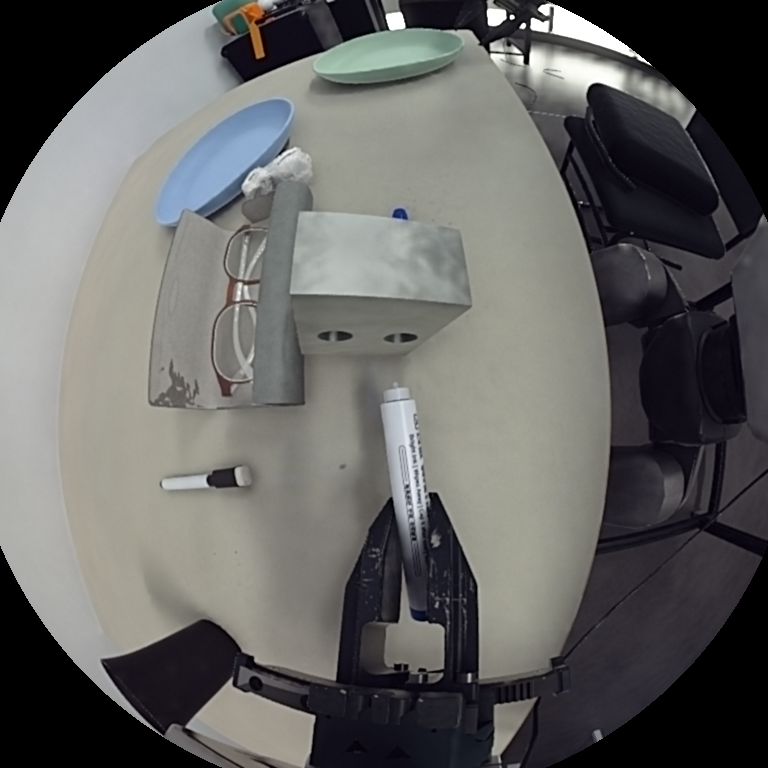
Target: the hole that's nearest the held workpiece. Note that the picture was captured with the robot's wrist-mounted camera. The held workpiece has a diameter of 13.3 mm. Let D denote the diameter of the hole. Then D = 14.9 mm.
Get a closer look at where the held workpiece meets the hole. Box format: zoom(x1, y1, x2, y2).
zoom(290, 270, 540, 520)
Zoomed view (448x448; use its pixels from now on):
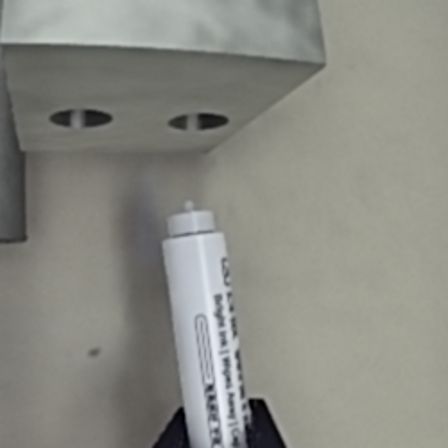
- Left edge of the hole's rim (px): [167, 123]
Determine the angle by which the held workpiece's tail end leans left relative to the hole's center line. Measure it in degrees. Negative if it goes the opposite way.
-6
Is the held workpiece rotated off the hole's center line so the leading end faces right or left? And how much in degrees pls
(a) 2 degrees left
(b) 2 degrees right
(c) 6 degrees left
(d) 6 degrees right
c
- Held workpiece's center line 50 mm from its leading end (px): [218, 425]
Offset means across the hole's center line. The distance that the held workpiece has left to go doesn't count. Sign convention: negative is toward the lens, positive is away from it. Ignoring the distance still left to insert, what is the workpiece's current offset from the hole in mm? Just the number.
-7.2
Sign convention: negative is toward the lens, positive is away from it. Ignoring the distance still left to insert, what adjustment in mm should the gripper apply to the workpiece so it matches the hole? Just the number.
7.2
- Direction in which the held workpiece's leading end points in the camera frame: [-0.13, -0.98, 0.15]
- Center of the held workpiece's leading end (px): [188, 200]
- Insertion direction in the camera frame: [-0.03, -0.99, 0.13]
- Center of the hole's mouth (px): [198, 122]
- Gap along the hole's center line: 19.8 mm
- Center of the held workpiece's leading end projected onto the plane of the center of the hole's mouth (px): [184, 114]
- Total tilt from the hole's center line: 6 degrees
